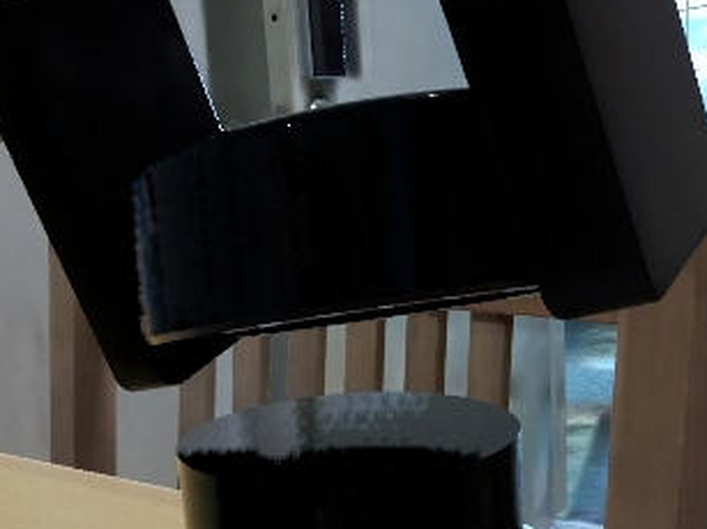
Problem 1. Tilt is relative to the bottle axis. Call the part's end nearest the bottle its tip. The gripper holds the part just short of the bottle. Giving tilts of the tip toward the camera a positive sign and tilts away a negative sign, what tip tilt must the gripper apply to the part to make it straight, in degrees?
-10°
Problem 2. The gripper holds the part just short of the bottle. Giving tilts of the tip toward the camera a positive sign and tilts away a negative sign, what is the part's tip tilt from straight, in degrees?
+10°
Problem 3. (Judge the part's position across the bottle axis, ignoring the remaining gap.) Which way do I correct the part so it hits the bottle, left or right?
left
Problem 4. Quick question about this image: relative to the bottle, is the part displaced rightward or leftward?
It's displaced rightward.
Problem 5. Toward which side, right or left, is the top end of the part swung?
left
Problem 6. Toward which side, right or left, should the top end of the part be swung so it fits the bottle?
right
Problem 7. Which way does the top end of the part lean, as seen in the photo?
Left
